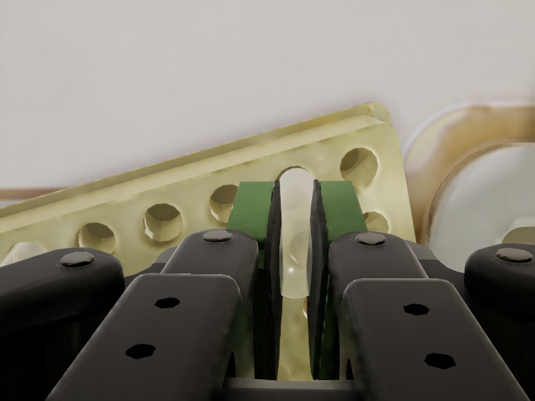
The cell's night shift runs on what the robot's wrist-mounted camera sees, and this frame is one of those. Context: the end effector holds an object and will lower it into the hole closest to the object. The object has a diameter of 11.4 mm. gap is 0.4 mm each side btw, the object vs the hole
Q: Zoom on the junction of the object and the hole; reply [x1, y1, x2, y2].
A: [250, 130, 360, 240]
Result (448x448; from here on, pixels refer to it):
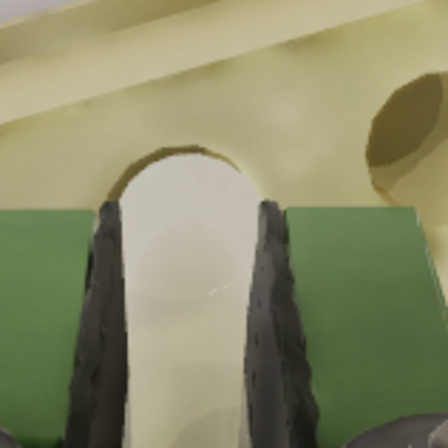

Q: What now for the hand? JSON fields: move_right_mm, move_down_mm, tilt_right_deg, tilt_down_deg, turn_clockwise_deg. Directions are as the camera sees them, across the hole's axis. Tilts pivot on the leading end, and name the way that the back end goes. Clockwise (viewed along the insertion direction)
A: {"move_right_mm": 0.0, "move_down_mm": 0.7, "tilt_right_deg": 11, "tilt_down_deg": 0, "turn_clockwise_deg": 0}
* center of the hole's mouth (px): (181, 223)
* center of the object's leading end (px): (190, 226)
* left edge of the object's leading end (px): (113, 225)
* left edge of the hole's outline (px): (100, 226)
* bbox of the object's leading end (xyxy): [115, 152, 265, 299]
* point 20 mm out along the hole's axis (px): (234, 293)
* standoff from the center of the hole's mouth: 3.6 mm
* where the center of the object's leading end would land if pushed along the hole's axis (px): (181, 215)
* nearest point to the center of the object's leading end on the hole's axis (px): (189, 235)
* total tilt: 10.9°
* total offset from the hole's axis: 0.7 mm
